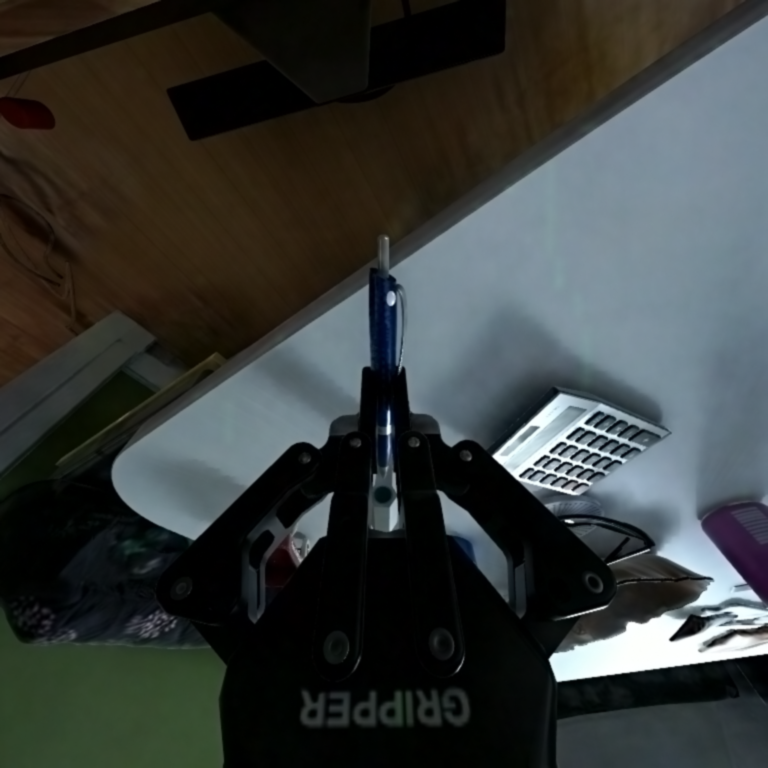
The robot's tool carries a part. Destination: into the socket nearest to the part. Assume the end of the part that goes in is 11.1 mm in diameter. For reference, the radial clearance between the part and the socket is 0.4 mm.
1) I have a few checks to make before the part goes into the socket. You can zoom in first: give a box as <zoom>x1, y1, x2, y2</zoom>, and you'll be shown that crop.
<zoom>330, 410, 440, 520</zoom>
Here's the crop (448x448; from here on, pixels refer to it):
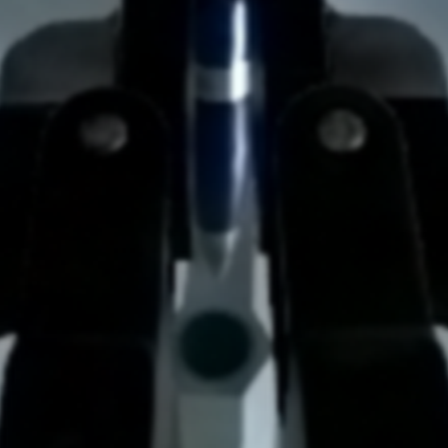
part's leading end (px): [217, 273]
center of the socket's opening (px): [214, 344]
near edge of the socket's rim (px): [215, 378]
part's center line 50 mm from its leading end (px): [217, 45]
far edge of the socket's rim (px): [214, 312]
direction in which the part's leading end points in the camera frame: [0.00, 0.78, 0.62]
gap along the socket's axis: 21 mm
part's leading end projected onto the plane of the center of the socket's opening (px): [218, 348]
